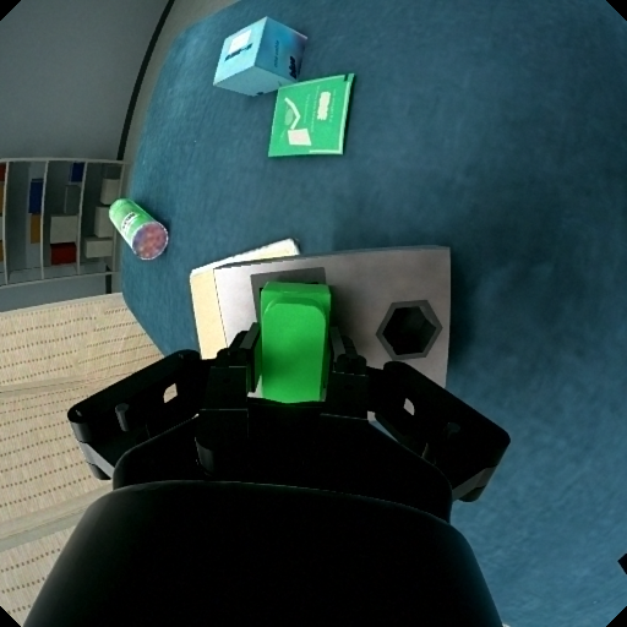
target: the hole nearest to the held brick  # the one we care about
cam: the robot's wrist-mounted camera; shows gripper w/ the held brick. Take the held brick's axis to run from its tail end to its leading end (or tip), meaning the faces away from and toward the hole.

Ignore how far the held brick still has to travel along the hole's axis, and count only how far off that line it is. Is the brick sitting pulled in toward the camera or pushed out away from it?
Pulled in toward the camera, 1.8 mm.
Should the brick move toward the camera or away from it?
away
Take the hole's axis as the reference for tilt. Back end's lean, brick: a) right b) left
a
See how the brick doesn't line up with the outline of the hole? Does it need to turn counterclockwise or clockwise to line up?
counterclockwise
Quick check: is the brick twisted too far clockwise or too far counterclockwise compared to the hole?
clockwise
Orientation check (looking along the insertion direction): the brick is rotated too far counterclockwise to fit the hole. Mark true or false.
False
